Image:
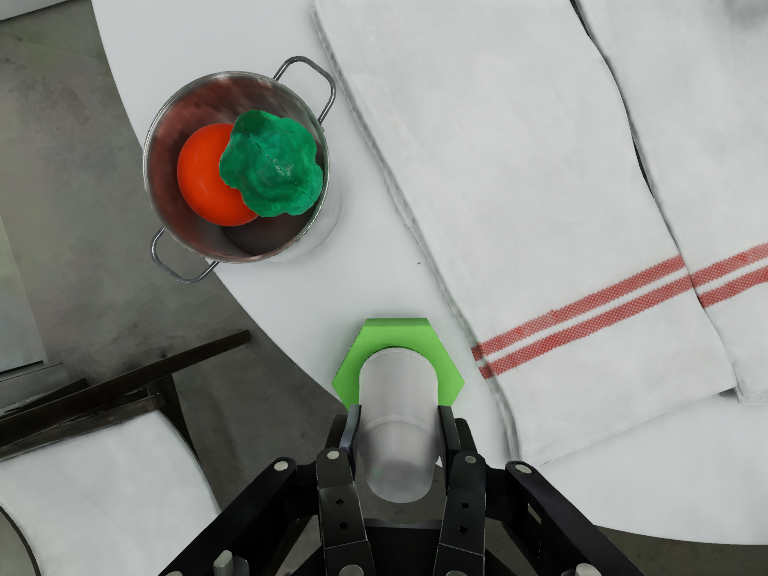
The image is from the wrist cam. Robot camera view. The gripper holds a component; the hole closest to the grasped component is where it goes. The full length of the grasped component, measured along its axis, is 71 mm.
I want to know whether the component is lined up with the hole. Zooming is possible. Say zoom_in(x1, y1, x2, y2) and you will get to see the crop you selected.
zoom_in(280, 280, 550, 550)
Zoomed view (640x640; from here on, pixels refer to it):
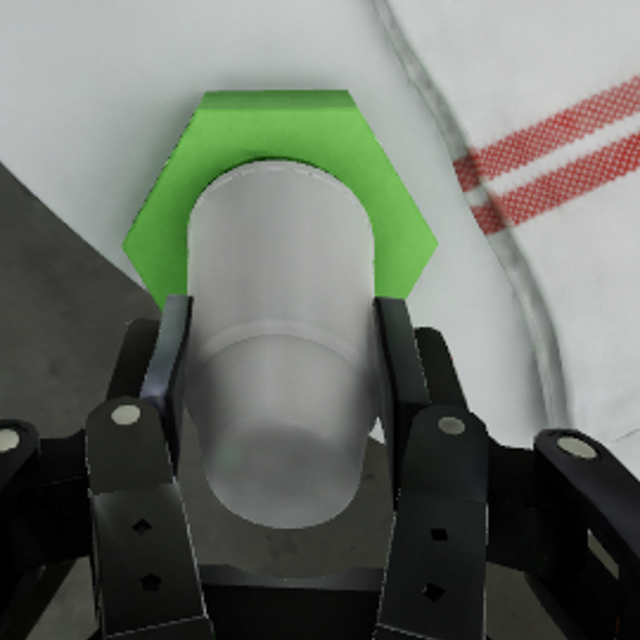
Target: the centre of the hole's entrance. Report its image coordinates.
(279, 245)
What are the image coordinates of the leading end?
(280, 240)
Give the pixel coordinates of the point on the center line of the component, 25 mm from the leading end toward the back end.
(281, 303)
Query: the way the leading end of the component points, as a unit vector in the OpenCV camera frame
[0.03, -0.32, 0.95]
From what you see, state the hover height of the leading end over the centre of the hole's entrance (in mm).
7.4
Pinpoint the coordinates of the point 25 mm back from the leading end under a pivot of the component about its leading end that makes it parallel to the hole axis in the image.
(281, 275)
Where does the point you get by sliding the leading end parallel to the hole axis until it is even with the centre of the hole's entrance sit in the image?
(280, 231)
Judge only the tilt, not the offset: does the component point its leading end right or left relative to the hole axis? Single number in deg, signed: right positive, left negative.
+1
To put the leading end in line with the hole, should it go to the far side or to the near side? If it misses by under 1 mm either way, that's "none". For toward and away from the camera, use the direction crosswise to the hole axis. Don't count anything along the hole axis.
Far side
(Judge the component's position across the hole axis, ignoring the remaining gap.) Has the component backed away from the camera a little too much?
No
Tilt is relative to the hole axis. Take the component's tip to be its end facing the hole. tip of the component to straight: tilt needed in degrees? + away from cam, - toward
+15°
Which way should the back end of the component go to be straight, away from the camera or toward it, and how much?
Toward the camera, 15 degrees.
